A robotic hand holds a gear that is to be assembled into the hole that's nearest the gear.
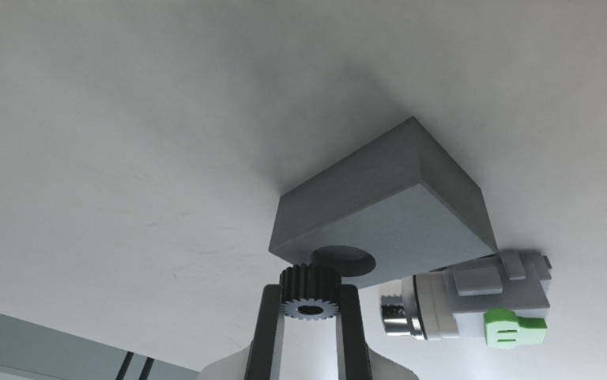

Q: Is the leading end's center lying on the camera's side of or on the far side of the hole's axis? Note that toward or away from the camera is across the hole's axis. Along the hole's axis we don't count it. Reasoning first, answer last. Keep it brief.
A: Leading end at [310, 276], hole at [342, 262]
Gap along the axis ≈ 4.9 mm
Pushed straight in, it lands at [312, 264]
Its miss has a component of 5.1 px away from the camera
Scale that way ≈ 1.3 px/mm
Offset = 5.1 / 1.3 = 3.9 mm
Final answer: Far side

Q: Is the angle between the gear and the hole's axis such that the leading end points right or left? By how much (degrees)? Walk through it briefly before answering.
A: Leading end at [310, 276]
10 mm back along its center line: [309, 304]
If it were straight, that would be at [307, 304]
The difference has a component of 3.0 px right
At about 2.99 px/mm, that's 3.0 / 2.99 = 1.0 mm
Its back end leans asin(1.0 / 10) = 6° that way, so its leading end points left
Final answer: Left, 6°
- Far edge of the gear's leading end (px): [310, 289]
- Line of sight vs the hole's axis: 63°
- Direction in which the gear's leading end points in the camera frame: [0.03, -0.77, 0.64]
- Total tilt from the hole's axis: 6°
